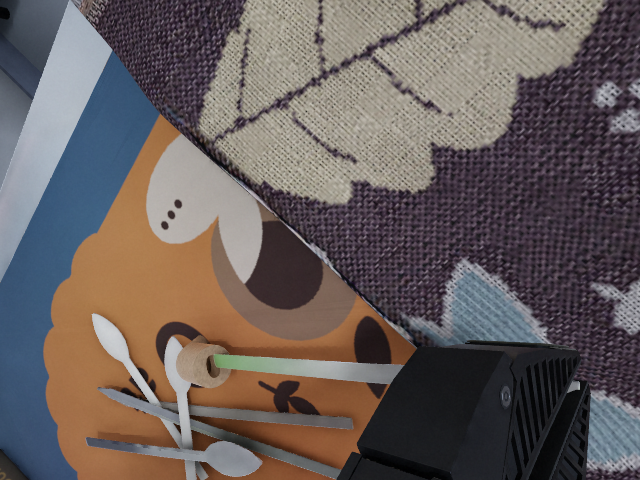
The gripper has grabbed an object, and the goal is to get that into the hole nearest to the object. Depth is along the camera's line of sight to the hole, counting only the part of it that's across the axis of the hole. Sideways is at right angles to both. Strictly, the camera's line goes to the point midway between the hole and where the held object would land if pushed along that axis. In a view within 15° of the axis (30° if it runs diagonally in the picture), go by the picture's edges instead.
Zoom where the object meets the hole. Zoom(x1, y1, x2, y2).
zoom(180, 300, 280, 400)
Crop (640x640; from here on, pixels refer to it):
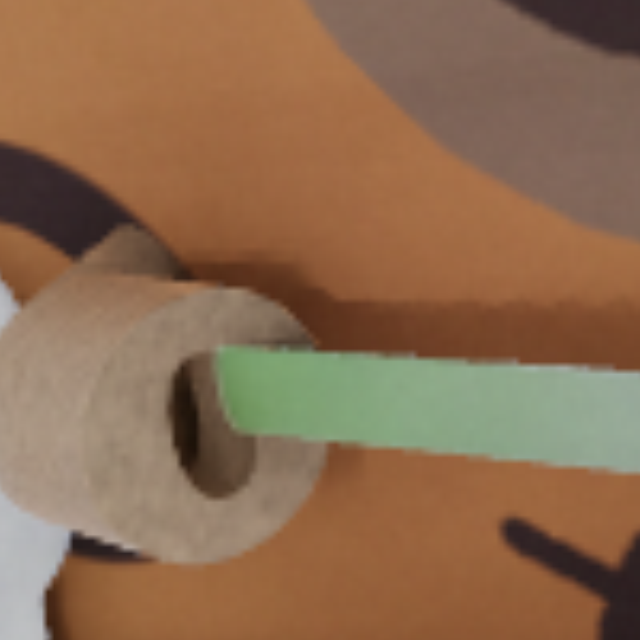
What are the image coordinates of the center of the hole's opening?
(211, 425)
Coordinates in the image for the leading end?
(228, 388)
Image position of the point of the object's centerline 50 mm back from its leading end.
(565, 412)
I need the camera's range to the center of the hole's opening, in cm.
28.6 cm
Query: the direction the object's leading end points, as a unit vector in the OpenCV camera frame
[-0.73, 0.15, 0.67]
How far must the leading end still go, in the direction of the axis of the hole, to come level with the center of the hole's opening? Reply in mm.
6.6 mm
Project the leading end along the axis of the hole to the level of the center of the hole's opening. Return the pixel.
(201, 383)
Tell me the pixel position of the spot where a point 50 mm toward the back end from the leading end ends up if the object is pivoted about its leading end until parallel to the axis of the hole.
(474, 437)
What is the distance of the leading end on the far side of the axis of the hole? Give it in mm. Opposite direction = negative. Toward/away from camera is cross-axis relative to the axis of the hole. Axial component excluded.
-2.2
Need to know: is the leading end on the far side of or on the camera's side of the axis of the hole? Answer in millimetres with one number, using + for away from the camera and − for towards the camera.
-2.2
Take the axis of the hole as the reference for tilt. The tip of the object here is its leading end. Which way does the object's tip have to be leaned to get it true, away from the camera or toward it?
Away
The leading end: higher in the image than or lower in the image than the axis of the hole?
higher
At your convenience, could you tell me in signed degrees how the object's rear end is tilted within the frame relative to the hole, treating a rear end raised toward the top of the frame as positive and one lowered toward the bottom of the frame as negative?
+4°
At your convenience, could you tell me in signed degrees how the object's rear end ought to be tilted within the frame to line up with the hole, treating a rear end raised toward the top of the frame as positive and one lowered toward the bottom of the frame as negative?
-4°
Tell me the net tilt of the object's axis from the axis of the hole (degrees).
10 degrees
